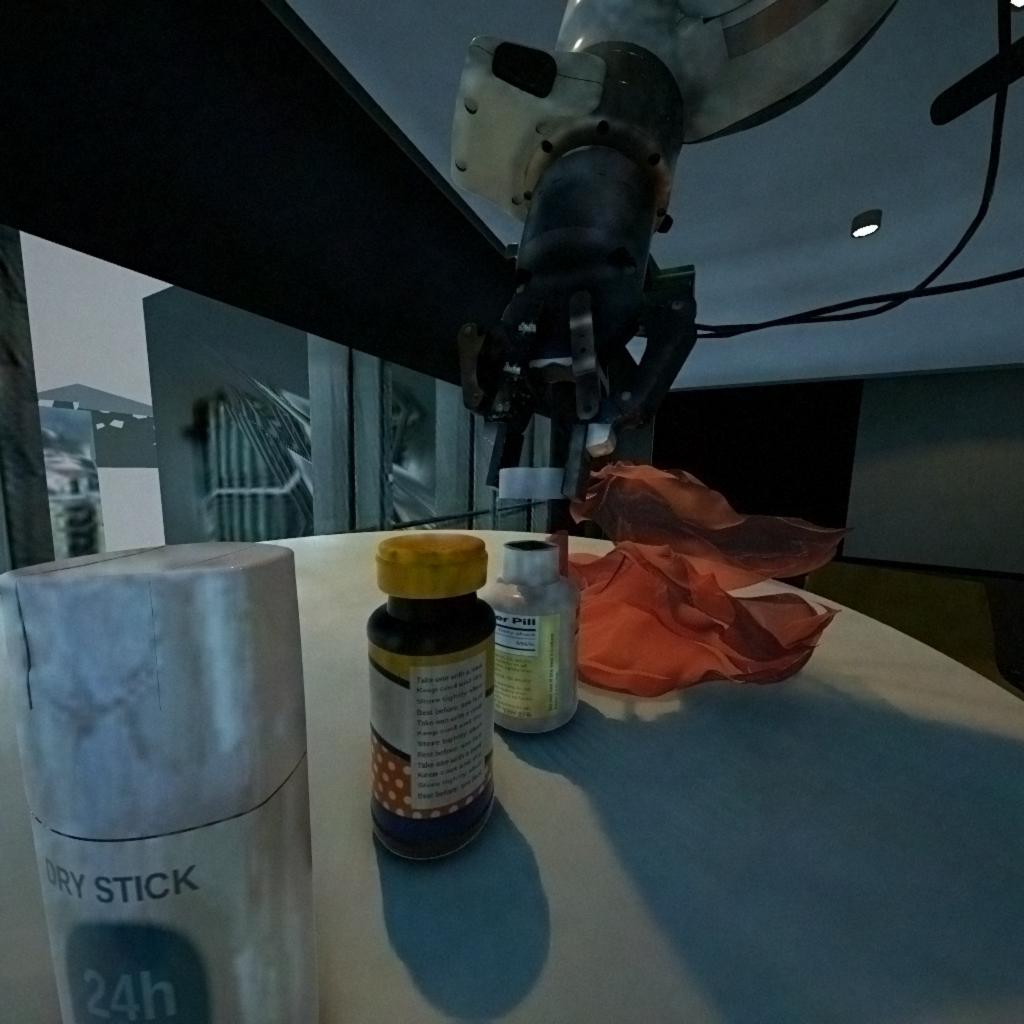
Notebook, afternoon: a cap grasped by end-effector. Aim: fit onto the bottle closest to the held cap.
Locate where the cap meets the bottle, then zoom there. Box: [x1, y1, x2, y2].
[470, 440, 600, 570]
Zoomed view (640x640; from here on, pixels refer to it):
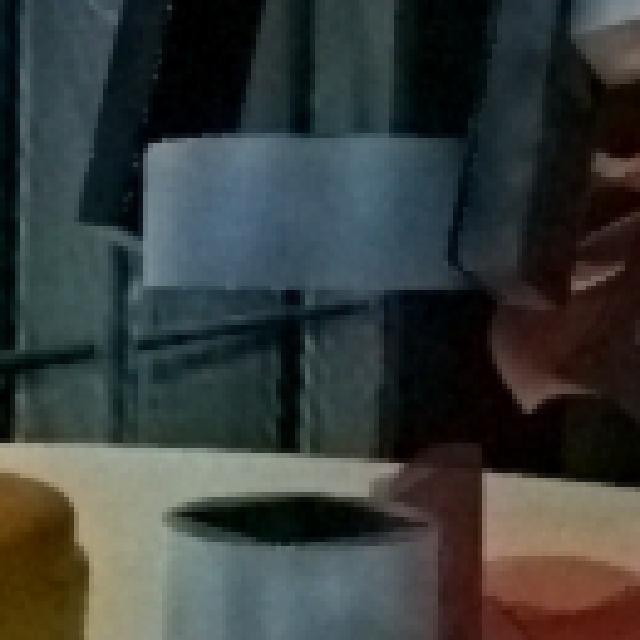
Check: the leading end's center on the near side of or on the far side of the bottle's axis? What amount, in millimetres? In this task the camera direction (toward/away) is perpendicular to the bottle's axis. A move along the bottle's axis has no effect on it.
Unclear from this view: probably between 4.0 mm to the near side and 8.0 mm to the far side. I'd look again from closer, or from another side.
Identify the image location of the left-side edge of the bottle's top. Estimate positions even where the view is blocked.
(161, 516)
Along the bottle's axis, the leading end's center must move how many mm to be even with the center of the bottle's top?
25.8 mm
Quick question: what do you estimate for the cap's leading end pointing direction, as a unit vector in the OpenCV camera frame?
[-0.01, 1.00, 0.04]
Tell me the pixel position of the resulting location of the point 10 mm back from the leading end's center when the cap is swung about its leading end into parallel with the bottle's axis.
(322, 198)
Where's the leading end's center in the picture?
(320, 289)
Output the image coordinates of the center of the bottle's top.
(299, 519)
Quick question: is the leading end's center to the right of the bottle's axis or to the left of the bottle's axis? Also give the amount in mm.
1.9 mm right
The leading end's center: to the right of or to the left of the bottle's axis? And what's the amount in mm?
1.9 mm right
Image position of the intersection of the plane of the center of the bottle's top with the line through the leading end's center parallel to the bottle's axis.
(316, 517)
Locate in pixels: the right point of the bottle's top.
(439, 522)
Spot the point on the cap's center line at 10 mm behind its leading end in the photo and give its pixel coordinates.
(322, 198)
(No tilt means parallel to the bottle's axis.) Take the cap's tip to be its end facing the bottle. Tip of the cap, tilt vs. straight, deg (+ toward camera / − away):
4°
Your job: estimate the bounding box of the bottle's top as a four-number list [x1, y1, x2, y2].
[163, 493, 439, 548]
